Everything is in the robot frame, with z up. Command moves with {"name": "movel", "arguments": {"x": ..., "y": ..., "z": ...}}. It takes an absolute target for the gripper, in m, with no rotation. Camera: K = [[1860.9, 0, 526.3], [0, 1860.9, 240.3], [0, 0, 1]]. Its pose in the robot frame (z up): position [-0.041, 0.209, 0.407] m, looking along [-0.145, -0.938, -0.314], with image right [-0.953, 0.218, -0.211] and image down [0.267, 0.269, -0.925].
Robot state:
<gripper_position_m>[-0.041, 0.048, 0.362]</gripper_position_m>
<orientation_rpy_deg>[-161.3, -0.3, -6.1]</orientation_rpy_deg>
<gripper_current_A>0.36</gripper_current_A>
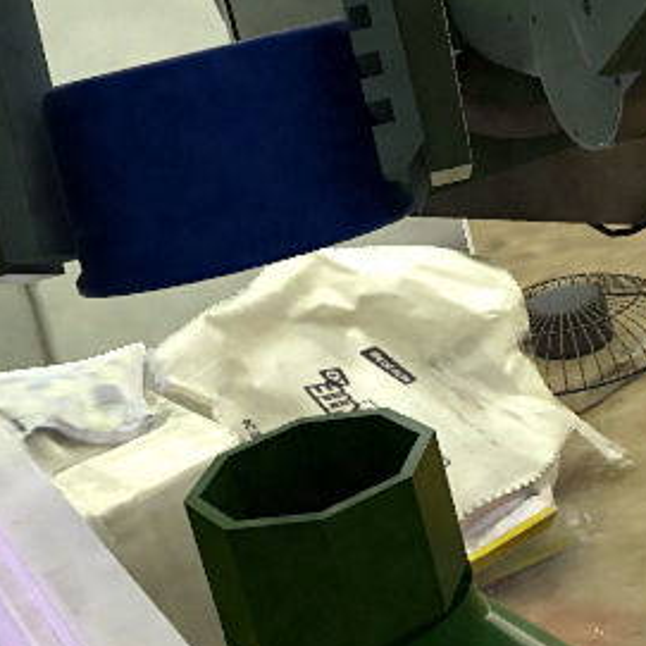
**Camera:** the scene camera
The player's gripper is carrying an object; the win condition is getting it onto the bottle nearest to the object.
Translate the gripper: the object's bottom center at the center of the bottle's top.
{"name": "movel", "arguments": {"x": -0.041, "y": 0.044, "z": 0.338}}

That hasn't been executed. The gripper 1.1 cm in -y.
{"name": "movel", "arguments": {"x": -0.041, "y": 0.037, "z": 0.362}}
